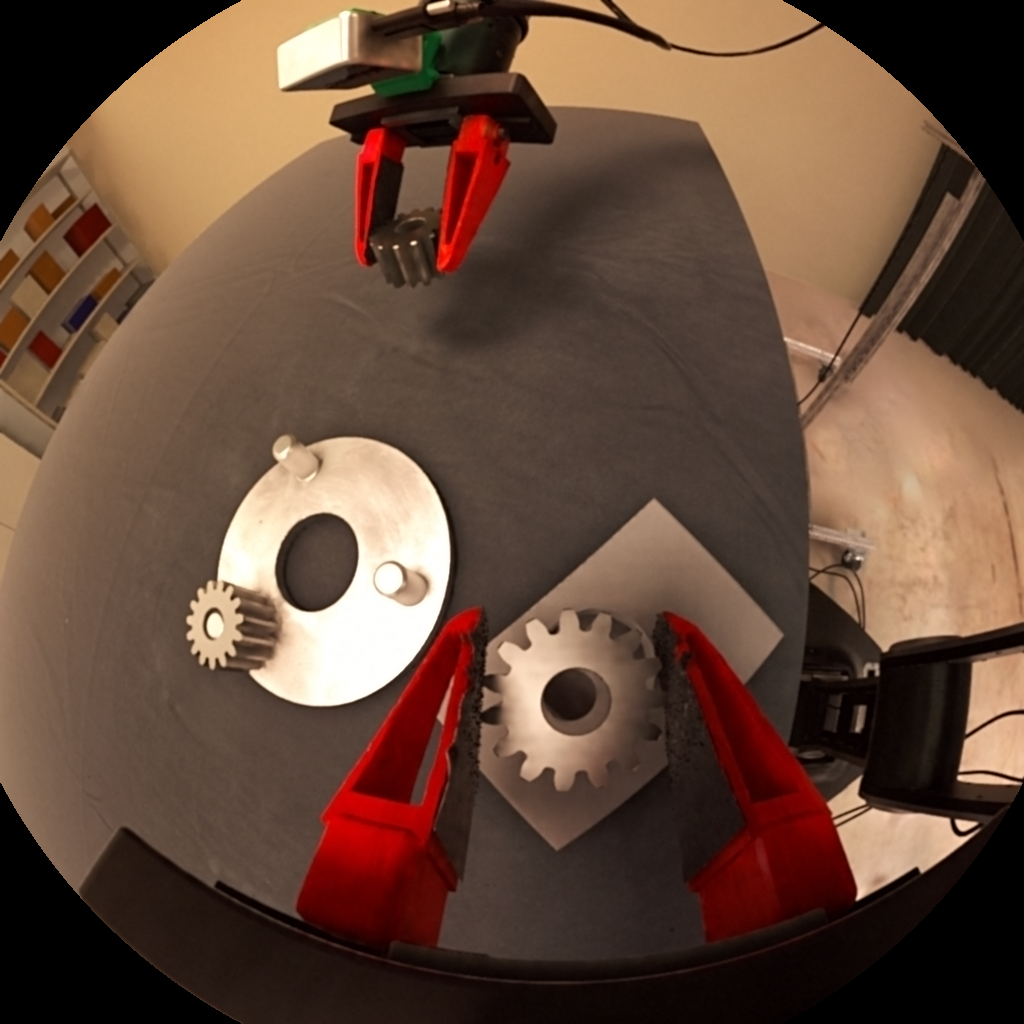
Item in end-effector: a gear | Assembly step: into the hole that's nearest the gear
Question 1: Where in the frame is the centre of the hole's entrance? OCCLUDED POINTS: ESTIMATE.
(595, 669)
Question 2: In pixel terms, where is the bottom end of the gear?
(569, 695)
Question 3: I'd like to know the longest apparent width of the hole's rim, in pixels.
124
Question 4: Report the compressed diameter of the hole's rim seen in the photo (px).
120
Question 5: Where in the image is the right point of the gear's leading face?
(644, 690)
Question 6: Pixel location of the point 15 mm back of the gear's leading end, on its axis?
(573, 698)
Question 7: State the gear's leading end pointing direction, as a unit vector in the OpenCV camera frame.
[0.09, 0.39, 0.92]
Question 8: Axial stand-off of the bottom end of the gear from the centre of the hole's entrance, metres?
Hard to tell from nearly end-on: about 0.0290 to 0.0450 m. A side view would settle it.
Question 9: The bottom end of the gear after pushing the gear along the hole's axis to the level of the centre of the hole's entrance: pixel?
(566, 688)
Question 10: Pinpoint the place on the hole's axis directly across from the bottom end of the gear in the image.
(606, 670)
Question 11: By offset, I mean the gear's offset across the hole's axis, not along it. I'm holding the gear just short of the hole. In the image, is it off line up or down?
down
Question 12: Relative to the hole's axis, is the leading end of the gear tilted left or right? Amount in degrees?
1° left
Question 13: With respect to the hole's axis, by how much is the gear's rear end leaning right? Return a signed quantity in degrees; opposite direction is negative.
1
